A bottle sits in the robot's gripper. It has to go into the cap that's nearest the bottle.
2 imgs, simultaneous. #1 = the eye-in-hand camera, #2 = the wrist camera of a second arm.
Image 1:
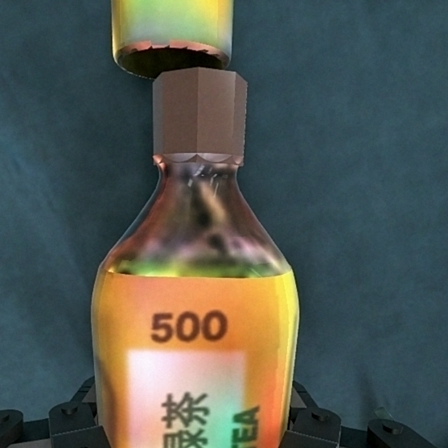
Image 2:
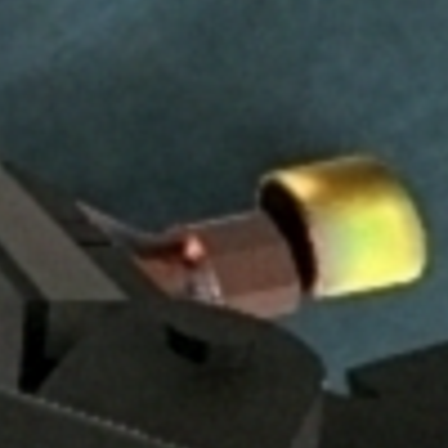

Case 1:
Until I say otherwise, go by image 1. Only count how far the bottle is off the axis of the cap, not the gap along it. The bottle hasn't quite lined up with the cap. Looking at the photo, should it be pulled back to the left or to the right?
It should be pulled back to the left.

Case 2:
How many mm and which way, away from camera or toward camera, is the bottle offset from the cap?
2.1 mm away from the camera.

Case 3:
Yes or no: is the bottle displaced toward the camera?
No

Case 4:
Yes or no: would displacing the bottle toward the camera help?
Yes
